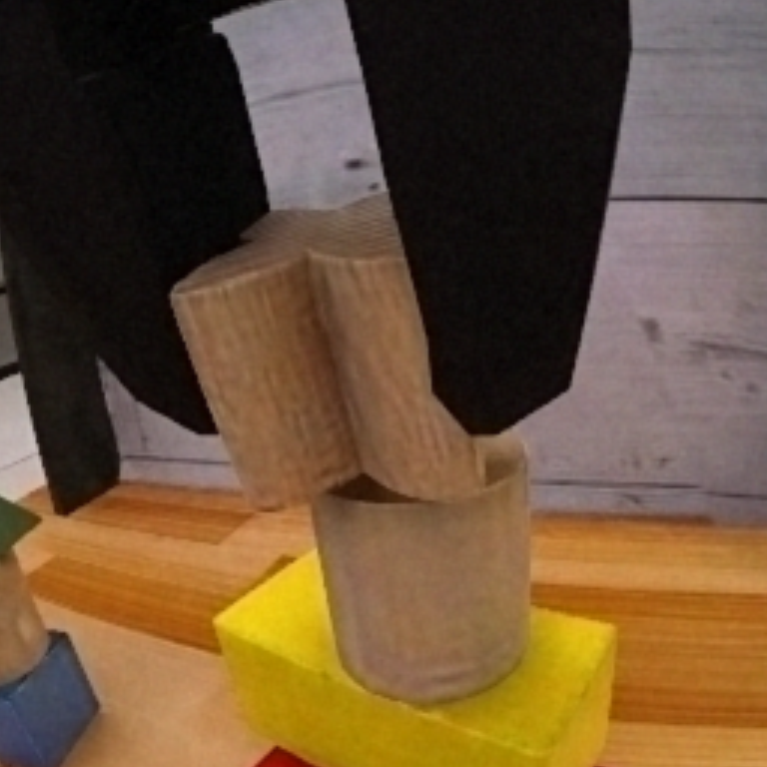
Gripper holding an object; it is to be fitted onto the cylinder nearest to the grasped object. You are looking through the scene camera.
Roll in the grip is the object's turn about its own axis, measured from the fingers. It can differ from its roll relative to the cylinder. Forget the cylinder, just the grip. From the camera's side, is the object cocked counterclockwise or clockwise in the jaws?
counterclockwise

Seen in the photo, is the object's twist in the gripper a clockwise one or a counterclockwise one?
It's a counterclockwise twist.

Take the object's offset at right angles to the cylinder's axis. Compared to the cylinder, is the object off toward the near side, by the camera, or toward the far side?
Toward the near side, 5.9 mm.

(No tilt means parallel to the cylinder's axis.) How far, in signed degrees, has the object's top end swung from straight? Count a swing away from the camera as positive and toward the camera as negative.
-15°

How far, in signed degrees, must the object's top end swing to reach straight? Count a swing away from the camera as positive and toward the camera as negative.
+15°

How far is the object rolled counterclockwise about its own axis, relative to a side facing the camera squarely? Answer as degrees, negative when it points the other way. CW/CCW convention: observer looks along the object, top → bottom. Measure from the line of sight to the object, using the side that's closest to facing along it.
-12

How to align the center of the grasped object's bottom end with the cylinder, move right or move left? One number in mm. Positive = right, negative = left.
5.2

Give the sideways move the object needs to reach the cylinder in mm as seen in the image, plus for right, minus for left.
+5.2 mm

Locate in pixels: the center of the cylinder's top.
[415, 453]

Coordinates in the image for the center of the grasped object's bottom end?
[370, 434]

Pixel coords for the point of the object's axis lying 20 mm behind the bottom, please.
[332, 271]

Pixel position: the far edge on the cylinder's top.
[408, 418]

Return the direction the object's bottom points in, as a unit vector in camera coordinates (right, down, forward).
[0.17, 0.81, 0.57]

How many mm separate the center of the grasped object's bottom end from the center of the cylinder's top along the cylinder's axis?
5.3 mm

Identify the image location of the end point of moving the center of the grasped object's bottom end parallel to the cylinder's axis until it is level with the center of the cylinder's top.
[375, 476]

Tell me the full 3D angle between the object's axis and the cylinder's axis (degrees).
16 degrees
